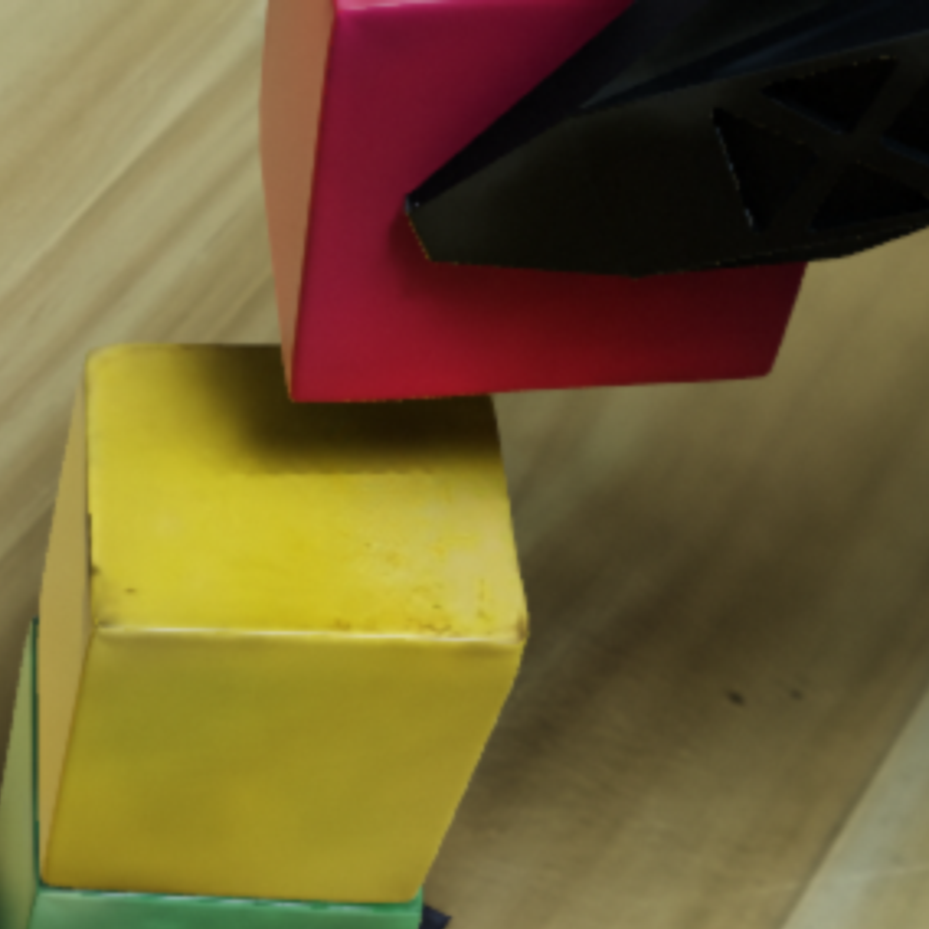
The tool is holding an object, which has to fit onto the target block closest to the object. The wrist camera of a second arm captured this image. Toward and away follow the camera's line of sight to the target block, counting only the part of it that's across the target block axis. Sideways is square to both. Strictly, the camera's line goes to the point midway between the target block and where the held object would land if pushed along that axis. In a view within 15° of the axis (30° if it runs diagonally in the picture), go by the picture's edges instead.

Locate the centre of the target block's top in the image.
(296, 480)

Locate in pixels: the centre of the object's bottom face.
(494, 250)

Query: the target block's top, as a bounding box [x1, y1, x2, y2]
[78, 334, 543, 645]

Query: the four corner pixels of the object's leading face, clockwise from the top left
(254, 134), (687, 100), (771, 382), (287, 410)

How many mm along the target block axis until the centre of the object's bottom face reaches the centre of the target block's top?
12.9 mm

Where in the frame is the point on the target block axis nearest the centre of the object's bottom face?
(328, 372)

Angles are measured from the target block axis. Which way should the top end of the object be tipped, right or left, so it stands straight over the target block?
It should be tipped right.

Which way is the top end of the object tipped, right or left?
It's tipped left.

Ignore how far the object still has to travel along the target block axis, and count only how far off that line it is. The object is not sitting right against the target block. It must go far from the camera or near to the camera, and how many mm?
Near to the camera, by 21.2 mm.

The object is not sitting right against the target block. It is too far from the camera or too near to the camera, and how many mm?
Too far from the camera, by 21.2 mm.

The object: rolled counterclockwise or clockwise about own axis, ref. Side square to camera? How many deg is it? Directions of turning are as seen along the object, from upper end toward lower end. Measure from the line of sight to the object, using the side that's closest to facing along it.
counterclockwise, 14 deg

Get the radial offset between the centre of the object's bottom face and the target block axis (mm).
23.6 mm
